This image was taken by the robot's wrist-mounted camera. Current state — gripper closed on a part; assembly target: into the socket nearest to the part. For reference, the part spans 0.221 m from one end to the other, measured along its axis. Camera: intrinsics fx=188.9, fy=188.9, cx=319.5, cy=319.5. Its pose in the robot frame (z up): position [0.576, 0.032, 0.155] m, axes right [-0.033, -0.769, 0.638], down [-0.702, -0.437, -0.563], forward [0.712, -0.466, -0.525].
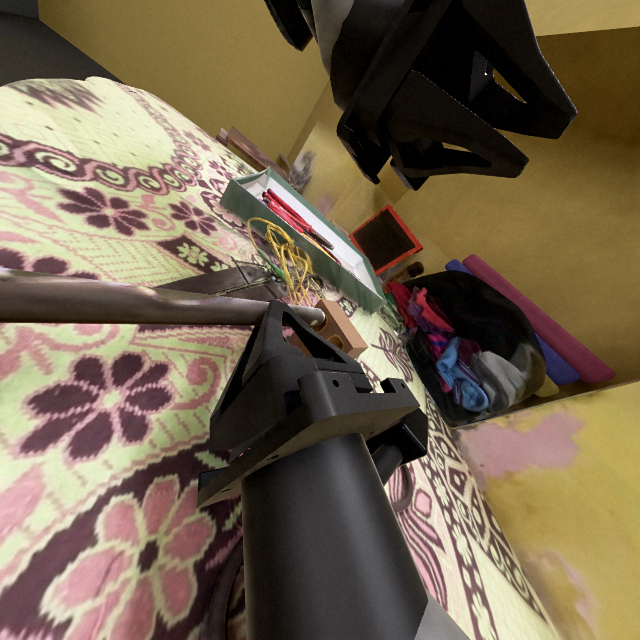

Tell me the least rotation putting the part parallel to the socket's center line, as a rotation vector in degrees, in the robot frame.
[-2, -1, -6]
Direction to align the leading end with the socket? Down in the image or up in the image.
down
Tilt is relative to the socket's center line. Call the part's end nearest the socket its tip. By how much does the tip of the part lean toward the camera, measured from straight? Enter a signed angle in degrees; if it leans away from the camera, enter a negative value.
-5°
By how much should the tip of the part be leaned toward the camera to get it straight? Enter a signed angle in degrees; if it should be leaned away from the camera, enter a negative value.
5°
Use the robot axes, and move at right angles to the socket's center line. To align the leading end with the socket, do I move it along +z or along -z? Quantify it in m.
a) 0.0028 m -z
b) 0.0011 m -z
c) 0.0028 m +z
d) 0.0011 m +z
a
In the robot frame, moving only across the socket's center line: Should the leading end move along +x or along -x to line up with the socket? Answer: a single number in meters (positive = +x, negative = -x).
-0.0027
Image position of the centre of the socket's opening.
(319, 322)
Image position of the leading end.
(318, 317)
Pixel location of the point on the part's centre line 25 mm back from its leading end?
(301, 316)
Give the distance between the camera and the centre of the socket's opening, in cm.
19.7 cm
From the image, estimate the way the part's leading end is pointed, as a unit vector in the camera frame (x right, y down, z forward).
[0.61, 0.03, 0.79]
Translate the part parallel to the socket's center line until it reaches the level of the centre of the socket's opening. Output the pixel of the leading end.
(319, 318)
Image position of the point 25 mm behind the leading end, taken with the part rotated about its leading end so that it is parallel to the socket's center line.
(300, 315)
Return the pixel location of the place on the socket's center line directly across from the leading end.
(317, 321)
